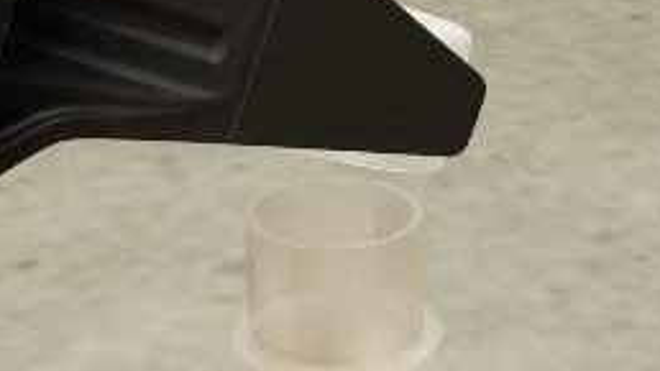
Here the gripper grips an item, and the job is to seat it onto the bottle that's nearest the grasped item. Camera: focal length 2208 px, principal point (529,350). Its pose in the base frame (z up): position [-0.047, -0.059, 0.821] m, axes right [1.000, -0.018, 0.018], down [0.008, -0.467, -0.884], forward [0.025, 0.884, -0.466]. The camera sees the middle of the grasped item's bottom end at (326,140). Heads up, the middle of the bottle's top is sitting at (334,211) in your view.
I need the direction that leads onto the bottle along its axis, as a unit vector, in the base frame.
[0.00, 0.00, -1.00]
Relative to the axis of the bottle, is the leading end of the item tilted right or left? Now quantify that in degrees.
left, 14°
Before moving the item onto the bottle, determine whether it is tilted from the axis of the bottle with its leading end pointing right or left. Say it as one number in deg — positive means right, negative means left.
-14
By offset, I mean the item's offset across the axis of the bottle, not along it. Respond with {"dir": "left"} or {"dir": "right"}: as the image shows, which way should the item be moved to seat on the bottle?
{"dir": "right"}
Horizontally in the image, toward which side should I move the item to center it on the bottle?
The right.
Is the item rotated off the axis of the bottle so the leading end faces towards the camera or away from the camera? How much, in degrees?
towards, 14°
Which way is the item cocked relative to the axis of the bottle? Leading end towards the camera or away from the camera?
towards
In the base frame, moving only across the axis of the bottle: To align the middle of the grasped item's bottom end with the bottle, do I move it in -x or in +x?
+x
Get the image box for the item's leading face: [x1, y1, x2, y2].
[209, 109, 442, 173]
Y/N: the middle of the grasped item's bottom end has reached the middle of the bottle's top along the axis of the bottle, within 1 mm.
no
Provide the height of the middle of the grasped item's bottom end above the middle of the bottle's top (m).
0.0104 m
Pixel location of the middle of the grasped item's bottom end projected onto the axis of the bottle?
(332,141)
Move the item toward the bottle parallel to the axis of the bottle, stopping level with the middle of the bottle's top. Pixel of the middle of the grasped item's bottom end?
(328,210)
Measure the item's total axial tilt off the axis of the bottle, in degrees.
19°
